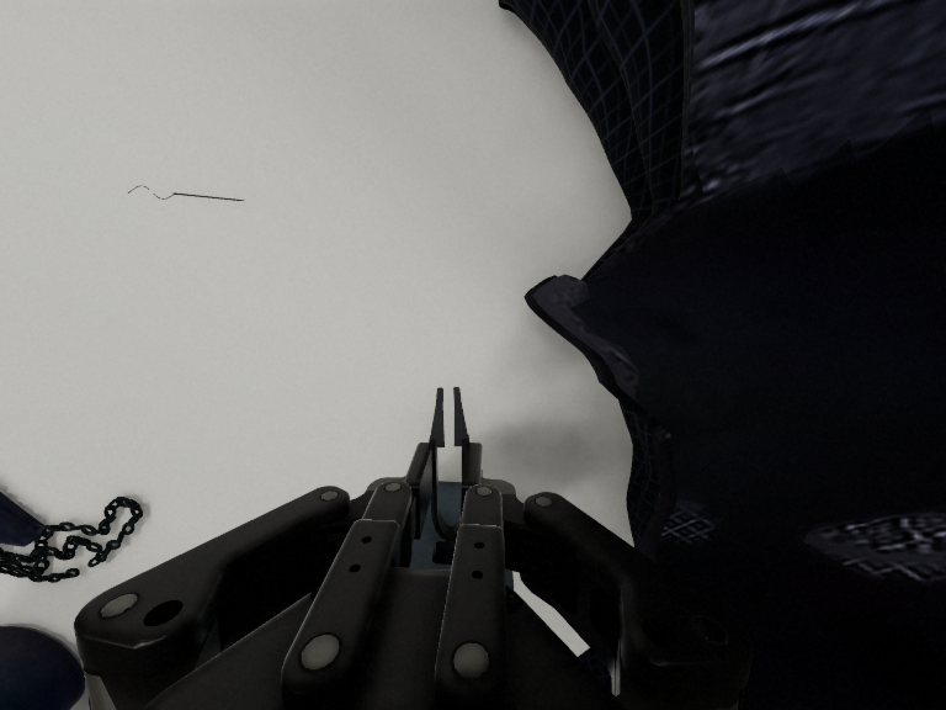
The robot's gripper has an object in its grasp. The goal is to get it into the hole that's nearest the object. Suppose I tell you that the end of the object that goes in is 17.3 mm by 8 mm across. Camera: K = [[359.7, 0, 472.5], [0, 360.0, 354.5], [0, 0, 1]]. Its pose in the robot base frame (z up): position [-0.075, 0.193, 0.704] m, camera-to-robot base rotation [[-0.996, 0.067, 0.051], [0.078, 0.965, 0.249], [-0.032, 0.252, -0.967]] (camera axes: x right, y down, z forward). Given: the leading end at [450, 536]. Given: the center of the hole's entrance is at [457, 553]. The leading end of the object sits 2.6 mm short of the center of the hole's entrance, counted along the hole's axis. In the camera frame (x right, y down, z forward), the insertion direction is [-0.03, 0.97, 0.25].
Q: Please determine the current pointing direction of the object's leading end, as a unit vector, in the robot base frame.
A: [0.09, 0.99, -0.07]
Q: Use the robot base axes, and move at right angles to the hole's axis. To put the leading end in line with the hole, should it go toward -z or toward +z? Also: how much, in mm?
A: +z, 7.3 mm
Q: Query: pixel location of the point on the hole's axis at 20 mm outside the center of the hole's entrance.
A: [458, 515]
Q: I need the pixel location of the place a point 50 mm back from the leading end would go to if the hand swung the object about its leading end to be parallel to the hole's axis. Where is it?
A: [452, 441]
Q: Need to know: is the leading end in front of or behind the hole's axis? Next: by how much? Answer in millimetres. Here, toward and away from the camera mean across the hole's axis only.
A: behind, 7.5 mm
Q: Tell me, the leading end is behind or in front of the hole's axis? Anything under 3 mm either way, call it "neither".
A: behind
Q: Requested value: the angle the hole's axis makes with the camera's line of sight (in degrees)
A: 46°
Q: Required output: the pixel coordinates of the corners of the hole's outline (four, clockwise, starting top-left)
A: [435, 540], [482, 543], [481, 566], [431, 563]
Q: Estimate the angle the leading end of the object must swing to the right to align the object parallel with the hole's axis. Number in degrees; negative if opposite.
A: -2
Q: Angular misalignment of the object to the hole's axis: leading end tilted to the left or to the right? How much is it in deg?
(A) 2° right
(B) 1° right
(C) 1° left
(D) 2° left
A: A
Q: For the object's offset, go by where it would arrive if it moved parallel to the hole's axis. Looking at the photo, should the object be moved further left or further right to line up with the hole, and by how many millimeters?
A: Further right, 3.4 mm
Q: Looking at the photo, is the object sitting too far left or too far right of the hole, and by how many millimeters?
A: Too far left, 3.4 mm
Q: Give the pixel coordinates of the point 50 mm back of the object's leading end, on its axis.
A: [449, 445]
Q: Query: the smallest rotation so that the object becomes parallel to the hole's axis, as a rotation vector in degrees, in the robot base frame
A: [4, 0, -1]
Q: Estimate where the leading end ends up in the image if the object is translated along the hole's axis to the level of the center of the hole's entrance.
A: [450, 540]
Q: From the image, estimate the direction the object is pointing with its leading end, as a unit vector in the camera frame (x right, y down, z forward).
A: [-0.01, 0.95, 0.32]
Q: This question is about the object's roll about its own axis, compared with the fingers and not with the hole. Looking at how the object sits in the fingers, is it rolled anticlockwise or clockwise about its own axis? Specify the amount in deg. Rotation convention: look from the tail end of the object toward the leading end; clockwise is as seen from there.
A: anticlockwise, 1°
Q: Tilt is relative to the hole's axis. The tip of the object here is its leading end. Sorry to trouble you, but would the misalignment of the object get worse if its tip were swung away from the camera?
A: Yes
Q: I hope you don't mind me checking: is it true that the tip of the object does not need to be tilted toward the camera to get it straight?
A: No
